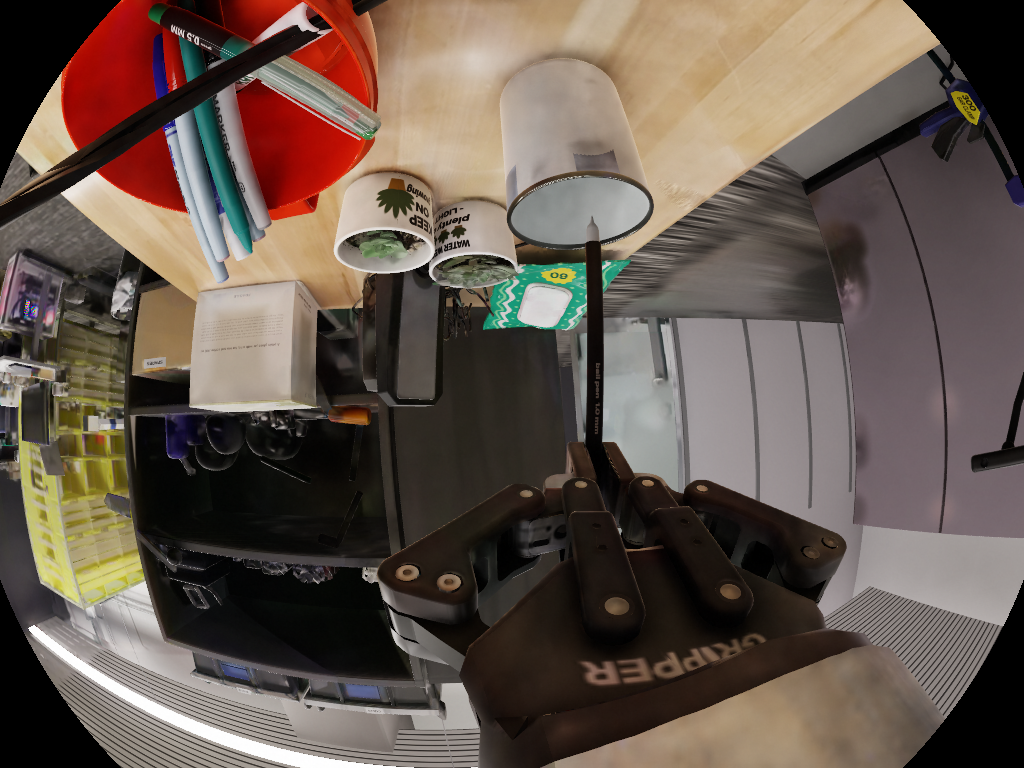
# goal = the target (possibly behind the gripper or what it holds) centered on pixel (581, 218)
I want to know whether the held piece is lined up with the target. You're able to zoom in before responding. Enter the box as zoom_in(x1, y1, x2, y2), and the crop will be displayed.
zoom_in(450, 0, 780, 330)
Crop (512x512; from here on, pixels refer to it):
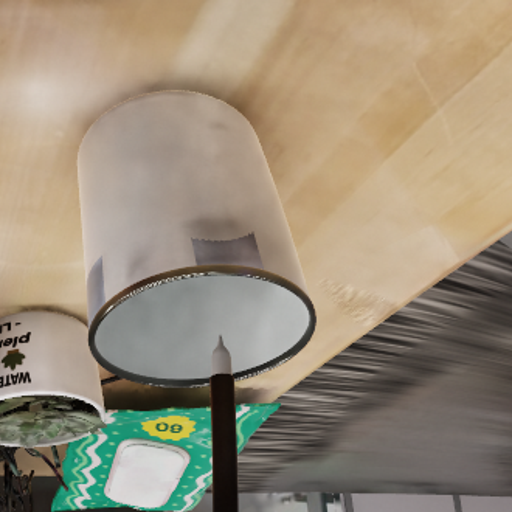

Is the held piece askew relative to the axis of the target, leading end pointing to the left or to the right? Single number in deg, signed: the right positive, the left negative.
6

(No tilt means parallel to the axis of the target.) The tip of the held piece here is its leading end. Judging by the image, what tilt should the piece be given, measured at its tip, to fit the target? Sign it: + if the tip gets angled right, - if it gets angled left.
-6°

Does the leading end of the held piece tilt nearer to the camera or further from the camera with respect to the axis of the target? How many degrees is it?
nearer, 1°

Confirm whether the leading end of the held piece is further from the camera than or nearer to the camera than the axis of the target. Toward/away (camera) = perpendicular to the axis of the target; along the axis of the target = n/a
nearer
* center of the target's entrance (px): (204, 339)
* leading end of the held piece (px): (220, 335)
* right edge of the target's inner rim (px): (311, 326)
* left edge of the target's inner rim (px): (97, 356)
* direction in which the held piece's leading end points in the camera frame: [0.02, -1.00, 0.05]
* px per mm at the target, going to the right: 3.1
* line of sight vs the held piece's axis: 61°
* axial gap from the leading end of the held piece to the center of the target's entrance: 3.6 mm
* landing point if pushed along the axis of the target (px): (218, 325)
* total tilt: 6°
